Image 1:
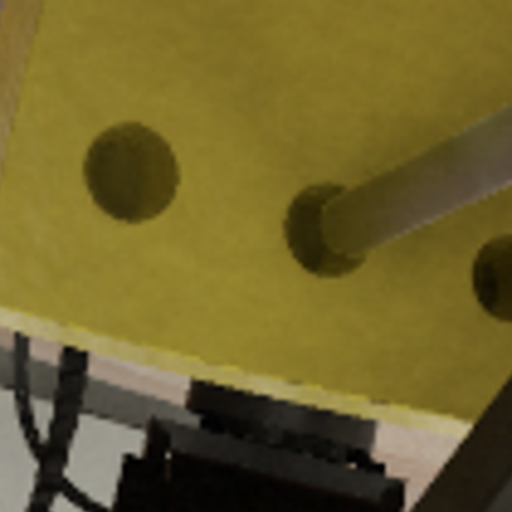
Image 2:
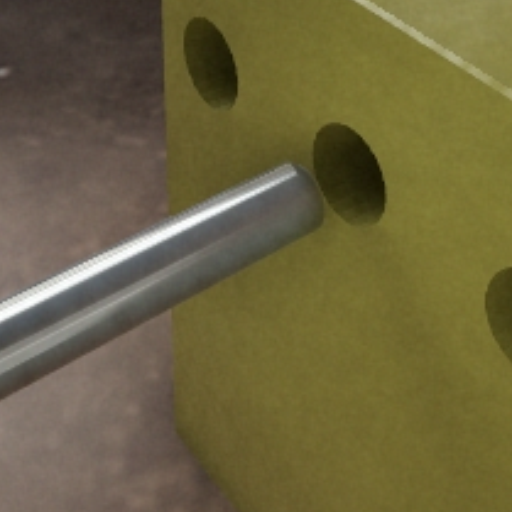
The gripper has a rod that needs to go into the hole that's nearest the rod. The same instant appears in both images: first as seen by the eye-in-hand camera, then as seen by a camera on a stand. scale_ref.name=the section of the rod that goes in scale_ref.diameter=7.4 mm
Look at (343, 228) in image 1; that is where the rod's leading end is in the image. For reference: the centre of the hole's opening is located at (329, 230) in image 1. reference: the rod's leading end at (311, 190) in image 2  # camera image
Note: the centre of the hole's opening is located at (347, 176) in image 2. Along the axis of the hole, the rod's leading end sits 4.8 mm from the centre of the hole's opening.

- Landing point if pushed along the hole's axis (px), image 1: (328, 232)

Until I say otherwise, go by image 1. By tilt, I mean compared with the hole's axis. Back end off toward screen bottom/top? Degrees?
Toward screen top, 8.2°

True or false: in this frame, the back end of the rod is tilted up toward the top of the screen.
True
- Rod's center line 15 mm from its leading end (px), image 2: (170, 263)
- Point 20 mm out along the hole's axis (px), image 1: (395, 216)
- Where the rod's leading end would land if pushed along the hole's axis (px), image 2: (348, 174)

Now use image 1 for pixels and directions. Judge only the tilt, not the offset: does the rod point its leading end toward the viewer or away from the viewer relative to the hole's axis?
Toward

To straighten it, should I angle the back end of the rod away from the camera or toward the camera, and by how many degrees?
Toward the camera, 10.7 degrees
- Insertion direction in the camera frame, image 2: [0.70, -0.33, 0.64]
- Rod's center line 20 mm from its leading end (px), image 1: (433, 183)
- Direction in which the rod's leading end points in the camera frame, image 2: [0.79, -0.43, 0.45]
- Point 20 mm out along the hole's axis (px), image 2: (171, 252)

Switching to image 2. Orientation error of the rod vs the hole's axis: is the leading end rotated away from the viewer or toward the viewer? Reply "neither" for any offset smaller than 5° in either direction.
Toward

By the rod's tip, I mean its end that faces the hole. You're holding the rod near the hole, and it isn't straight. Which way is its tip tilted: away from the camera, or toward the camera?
toward
